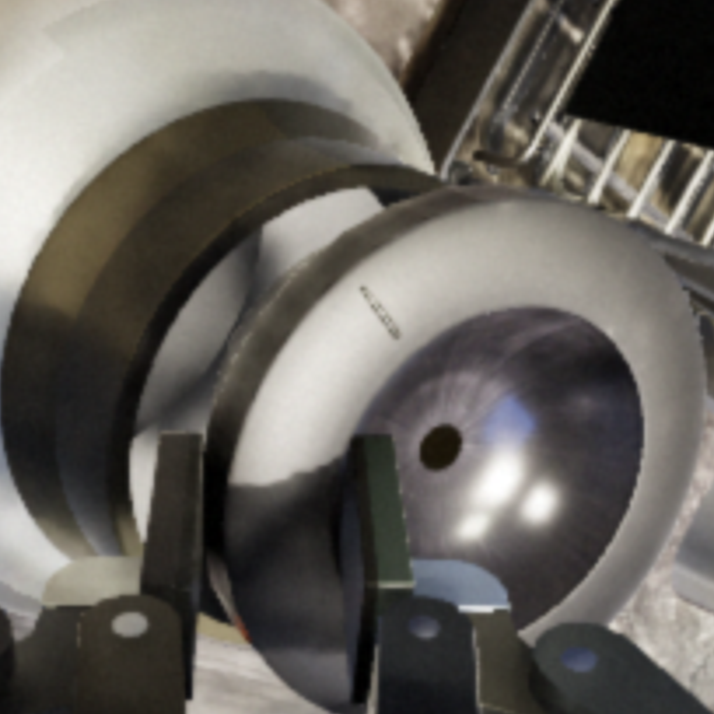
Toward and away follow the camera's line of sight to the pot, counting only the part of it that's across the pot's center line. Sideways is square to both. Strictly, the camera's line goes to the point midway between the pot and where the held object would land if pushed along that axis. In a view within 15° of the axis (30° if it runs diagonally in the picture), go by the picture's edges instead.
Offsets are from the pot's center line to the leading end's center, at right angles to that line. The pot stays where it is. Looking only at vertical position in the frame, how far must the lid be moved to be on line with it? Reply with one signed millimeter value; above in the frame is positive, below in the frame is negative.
-6.3 mm
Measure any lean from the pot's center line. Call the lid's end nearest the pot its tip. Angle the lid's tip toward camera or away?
toward
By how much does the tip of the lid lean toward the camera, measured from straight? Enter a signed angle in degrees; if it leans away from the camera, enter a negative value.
-9°
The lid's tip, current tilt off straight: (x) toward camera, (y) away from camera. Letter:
y
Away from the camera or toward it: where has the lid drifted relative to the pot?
Toward it
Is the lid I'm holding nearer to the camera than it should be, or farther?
It's nearer than it should be.
